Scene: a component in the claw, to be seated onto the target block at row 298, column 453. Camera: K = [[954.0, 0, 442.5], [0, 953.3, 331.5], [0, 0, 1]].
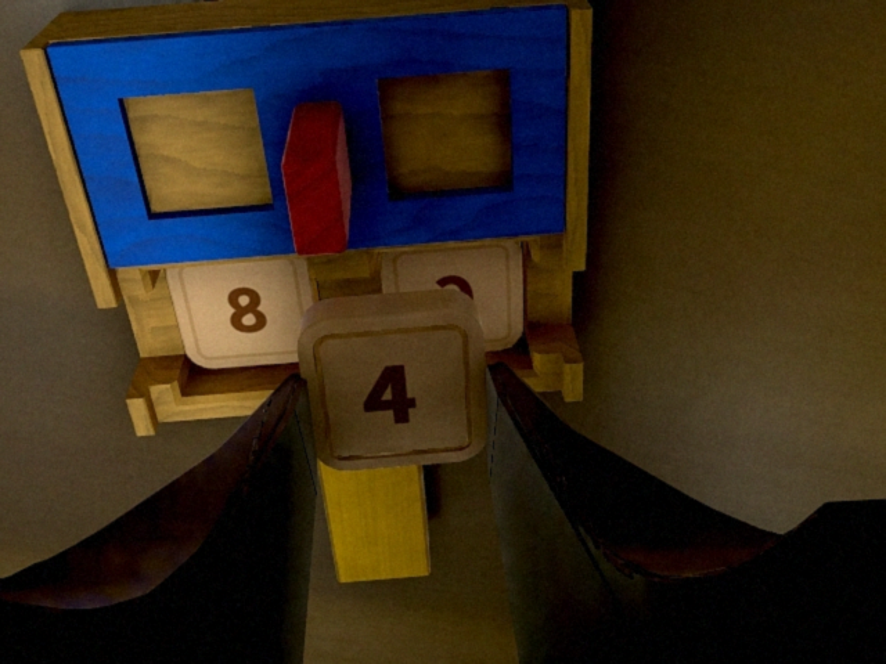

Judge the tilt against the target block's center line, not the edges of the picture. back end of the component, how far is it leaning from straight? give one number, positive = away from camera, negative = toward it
-4.2°
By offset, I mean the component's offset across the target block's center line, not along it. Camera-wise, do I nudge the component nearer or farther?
farther
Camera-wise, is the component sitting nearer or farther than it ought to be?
nearer
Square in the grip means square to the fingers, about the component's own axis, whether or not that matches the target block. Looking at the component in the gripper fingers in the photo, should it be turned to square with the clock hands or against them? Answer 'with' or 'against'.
with
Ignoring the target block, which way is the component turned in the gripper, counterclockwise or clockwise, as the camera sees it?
It's turned counterclockwise in the gripper.
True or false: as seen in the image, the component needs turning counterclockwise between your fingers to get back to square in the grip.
False
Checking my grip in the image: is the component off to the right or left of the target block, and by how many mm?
Left, 11.3 mm
